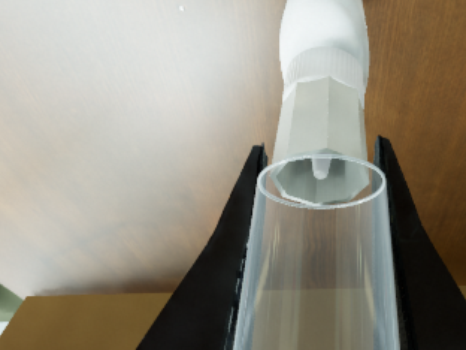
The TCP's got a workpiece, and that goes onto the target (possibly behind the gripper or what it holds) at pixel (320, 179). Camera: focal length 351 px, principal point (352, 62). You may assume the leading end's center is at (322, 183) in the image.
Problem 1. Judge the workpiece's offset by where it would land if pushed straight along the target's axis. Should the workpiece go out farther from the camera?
Yes
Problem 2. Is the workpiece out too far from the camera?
No
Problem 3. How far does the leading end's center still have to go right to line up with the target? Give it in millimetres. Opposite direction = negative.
-1
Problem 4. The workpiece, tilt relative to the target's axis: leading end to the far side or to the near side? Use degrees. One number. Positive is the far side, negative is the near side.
-10
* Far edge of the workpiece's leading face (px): (321, 206)
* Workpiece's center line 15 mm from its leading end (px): (320, 251)
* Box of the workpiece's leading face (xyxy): [257, 153, 386, 206]
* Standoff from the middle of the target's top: 3 mm
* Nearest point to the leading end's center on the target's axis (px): (319, 191)
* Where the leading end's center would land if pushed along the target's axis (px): (322, 171)
